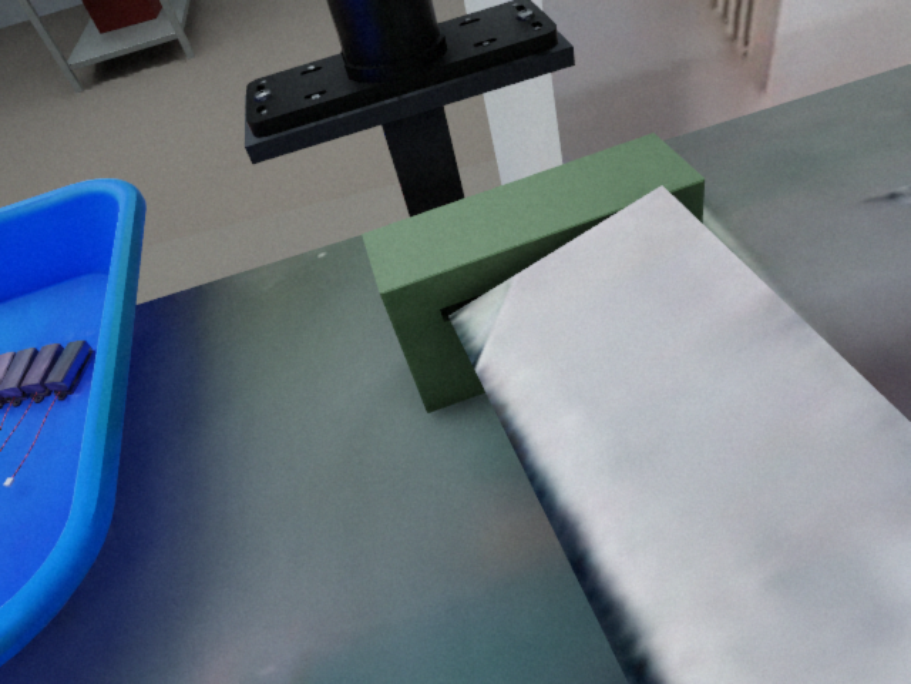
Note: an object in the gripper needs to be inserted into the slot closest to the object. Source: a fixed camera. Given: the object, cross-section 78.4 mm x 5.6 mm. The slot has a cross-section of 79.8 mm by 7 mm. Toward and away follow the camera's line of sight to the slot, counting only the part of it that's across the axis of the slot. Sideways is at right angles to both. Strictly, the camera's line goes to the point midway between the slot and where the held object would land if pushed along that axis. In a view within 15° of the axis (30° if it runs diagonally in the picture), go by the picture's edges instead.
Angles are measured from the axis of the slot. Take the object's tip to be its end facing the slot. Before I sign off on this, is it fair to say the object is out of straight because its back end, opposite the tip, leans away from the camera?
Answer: Yes
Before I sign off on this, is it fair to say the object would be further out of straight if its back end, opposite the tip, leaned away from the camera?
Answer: Yes
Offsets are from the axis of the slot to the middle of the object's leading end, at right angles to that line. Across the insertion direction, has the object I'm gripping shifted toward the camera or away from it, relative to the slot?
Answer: It has shifted toward the camera.
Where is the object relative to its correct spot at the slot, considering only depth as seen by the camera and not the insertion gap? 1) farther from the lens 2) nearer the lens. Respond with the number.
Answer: 2
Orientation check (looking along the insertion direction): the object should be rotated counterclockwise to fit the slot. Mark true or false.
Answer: False
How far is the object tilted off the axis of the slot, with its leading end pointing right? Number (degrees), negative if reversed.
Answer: -2
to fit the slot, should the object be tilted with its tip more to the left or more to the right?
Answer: right
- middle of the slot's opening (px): x=553, y=277
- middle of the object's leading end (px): x=555, y=257
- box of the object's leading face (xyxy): [449, 187, 665, 321]
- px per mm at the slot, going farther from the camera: 2.2
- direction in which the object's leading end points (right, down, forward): [-0.32, -0.66, 0.68]
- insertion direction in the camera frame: [-0.26, -0.65, 0.72]
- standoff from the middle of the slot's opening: 4.2 mm
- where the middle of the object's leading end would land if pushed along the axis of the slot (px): x=551, y=250
